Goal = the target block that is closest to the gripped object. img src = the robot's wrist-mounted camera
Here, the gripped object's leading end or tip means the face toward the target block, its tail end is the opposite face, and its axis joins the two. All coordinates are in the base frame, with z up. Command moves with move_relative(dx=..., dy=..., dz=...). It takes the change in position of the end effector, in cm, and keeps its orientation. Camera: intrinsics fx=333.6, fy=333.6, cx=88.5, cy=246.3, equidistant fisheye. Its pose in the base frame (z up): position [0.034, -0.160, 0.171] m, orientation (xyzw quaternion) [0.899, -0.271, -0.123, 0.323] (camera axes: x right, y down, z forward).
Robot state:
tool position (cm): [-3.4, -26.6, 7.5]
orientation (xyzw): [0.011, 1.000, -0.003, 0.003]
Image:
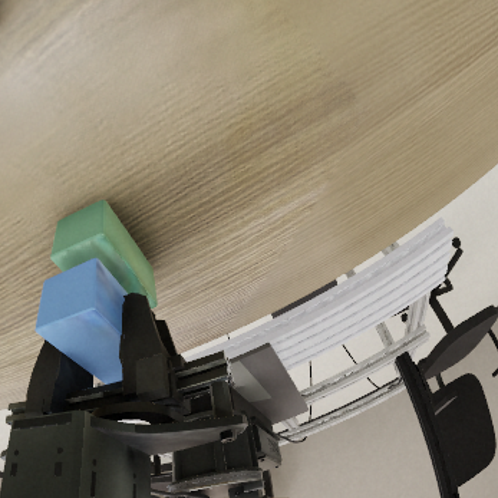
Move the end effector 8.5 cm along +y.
move_relative(dx=0.0, dy=8.5, dz=0.0)
